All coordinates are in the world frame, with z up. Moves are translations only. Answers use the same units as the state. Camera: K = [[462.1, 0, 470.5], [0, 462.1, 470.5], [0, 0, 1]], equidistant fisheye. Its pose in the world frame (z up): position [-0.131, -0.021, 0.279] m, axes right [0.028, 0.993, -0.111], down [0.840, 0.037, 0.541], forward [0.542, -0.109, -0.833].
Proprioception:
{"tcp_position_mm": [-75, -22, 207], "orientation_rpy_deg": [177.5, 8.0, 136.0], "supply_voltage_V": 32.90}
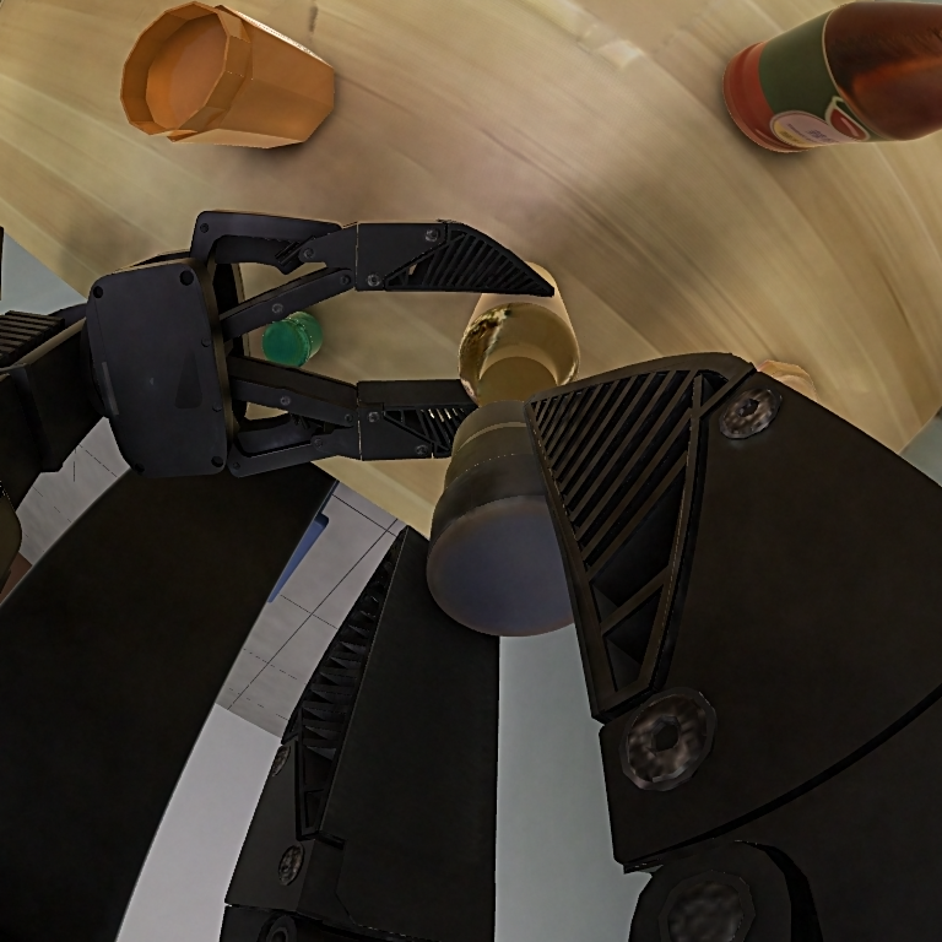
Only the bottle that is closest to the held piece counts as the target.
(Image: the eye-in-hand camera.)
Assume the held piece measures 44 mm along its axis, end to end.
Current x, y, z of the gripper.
[-75, -22, 207]
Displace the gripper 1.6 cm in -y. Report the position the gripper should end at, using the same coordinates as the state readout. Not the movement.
[-75, -38, 207]
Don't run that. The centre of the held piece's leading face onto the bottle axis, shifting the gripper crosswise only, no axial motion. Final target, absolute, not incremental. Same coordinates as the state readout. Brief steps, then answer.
Now at [-75, -22, 207]
Move by [-1, 2, 0]
x: -75 - 1 = -76
y: -22 + 2 = -20
z: 207 + 0 = 207
Answer: [-76, -20, 207]
